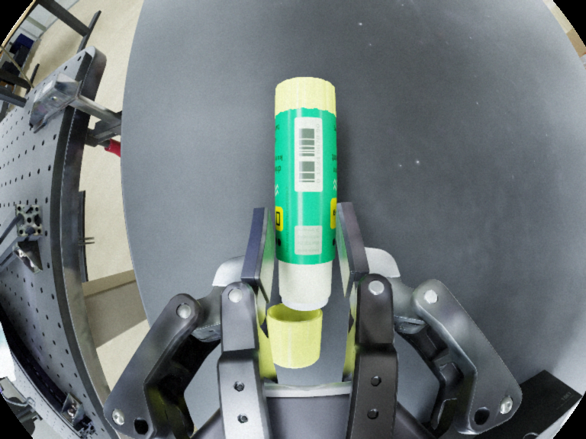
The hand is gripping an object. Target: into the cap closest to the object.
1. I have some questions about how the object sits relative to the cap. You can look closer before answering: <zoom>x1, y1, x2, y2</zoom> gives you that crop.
<zoom>220, 160, 460, 400</zoom>
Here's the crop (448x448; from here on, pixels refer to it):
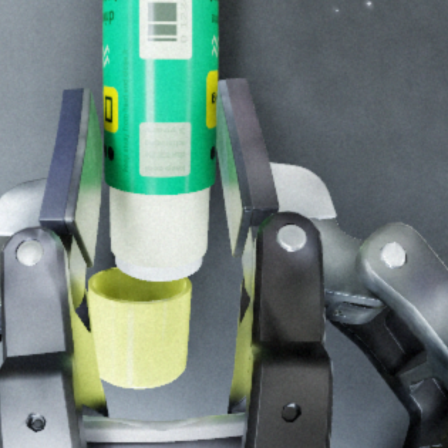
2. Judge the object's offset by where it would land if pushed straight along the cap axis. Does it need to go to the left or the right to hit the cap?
left
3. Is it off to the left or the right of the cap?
right
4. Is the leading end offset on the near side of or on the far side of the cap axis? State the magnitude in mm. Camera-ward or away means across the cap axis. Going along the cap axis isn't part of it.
3 mm to the near side
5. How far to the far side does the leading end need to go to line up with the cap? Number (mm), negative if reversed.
3
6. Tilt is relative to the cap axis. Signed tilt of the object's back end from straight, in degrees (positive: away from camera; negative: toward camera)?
-7°
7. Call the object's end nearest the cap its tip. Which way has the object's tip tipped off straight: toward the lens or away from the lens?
Away from the lens, by 7°.
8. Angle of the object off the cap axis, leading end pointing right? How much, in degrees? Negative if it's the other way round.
1
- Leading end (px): (158, 261)
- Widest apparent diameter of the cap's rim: 92 px
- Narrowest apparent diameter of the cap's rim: 34 px
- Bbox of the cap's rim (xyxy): [92, 266, 185, 301]
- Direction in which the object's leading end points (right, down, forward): [0.00, 0.99, 0.12]
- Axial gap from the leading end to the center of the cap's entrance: 8 mm
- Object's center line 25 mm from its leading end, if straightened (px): (160, 176)
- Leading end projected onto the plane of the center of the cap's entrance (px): (157, 286)
